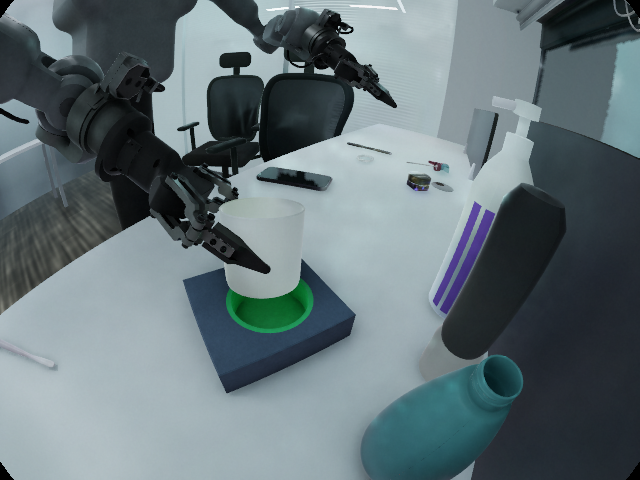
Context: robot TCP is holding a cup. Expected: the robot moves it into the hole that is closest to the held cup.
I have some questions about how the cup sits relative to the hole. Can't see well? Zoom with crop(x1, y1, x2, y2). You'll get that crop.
crop(160, 190, 370, 400)
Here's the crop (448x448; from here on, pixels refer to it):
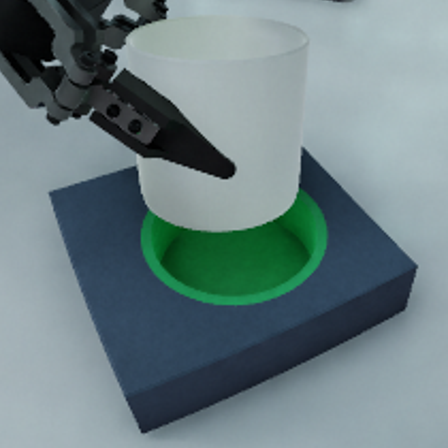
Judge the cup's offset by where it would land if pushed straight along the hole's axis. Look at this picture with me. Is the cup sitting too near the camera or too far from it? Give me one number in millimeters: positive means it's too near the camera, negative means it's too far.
-17.4 mm
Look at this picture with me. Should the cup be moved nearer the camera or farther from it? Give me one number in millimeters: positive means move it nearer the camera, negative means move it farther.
+17.4 mm
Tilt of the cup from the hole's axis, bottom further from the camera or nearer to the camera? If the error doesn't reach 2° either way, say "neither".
Nearer
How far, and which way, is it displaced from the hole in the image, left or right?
5.5 mm left
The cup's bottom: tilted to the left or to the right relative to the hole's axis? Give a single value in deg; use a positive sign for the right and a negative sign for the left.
-1
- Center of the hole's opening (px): (233, 229)
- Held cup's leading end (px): (219, 190)
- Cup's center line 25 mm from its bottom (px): (218, 143)
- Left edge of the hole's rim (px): (151, 233)
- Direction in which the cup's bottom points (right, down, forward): [-0.07, 0.93, 0.36]
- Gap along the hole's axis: 9.7 mm
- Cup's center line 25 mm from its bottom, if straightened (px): (217, 150)
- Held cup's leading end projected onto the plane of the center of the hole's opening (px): (220, 205)
